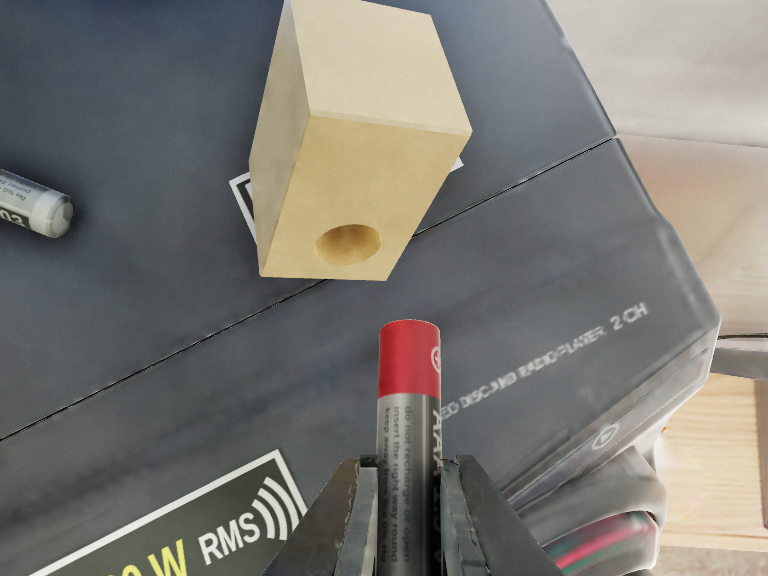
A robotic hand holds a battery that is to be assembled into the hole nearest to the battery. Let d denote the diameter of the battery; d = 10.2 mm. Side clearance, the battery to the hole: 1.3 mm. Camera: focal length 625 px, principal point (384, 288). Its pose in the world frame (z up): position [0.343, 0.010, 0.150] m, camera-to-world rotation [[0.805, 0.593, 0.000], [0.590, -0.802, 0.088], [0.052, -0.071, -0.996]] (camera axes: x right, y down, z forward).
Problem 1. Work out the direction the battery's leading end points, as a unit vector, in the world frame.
[-0.52, 0.78, -0.36]
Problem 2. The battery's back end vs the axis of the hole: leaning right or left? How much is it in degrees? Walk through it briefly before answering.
Leading end at (409, 322)
30 mm back along its center line: (408, 507)
If it were straight, that would be at (451, 499)
The difference has a component of 44.0 px left
At about 6.72 px/mm, that's 44.0 / 6.72 = 6.5 mm
Its back end leans asin(6.5 / 30) = 13° that way, so its leading end points right
Answer: left, 13 degrees
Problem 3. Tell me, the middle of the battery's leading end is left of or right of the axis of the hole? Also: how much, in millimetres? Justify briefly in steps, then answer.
Leading end at (409, 322), hole at (348, 245)
Gap along the axis ≈ 18.6 mm
Pushed straight in, it lands at (389, 236)
Its miss has a component of 42.3 px right
Scale that way ≈ 5.35 px/mm
Offset = 42.3 / 5.35 = 7.9 mm
Answer: right, 7.9 mm
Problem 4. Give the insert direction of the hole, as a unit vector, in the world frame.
[-0.64, 0.61, -0.47]
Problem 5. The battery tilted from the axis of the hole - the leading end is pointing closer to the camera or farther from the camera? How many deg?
closer, 5 degrees
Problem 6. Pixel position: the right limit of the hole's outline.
(381, 238)
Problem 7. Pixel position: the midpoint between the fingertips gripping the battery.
(409, 489)
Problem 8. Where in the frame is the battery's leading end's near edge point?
(407, 311)
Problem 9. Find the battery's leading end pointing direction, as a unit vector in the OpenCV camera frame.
[0.03, -0.90, 0.43]
